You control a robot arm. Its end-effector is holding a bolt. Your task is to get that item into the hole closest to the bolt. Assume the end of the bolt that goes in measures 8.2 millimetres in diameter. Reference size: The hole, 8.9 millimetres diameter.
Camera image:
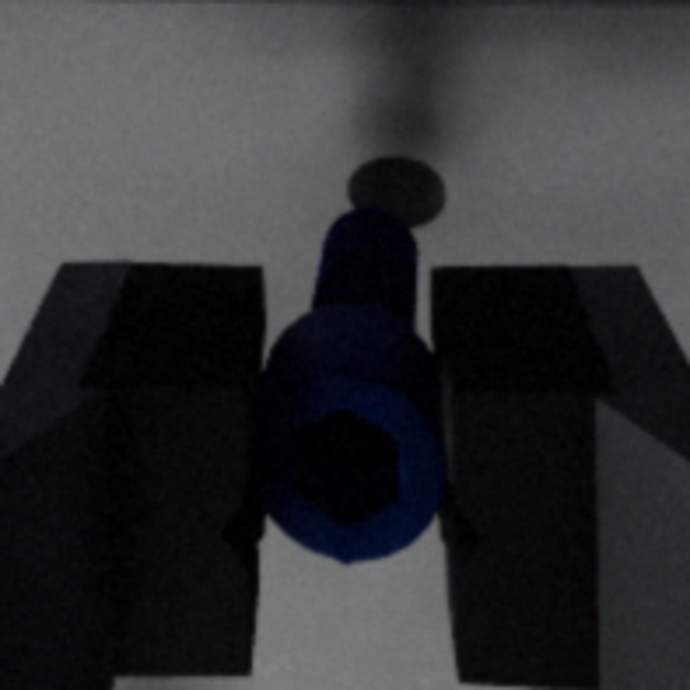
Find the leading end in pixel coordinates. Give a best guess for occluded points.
[370, 249]
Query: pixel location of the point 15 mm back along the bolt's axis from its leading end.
[359, 348]
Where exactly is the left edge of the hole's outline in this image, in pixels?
[348, 189]
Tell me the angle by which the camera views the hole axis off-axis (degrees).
48
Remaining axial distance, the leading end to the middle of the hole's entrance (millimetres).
6.5 mm
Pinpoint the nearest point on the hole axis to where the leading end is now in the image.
[395, 252]
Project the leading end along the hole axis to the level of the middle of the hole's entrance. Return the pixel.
[373, 191]
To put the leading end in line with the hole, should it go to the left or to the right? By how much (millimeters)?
2.2 mm right
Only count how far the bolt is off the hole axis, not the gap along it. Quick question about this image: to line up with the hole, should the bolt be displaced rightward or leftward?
It should be displaced rightward.
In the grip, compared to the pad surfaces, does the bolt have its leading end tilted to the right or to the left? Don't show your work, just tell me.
Right
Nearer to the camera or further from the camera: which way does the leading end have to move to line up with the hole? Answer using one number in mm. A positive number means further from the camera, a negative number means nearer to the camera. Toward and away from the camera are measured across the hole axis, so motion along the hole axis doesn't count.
0.1
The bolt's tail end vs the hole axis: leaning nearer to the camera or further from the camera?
Nearer
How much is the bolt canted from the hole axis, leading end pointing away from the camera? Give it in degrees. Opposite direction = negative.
23
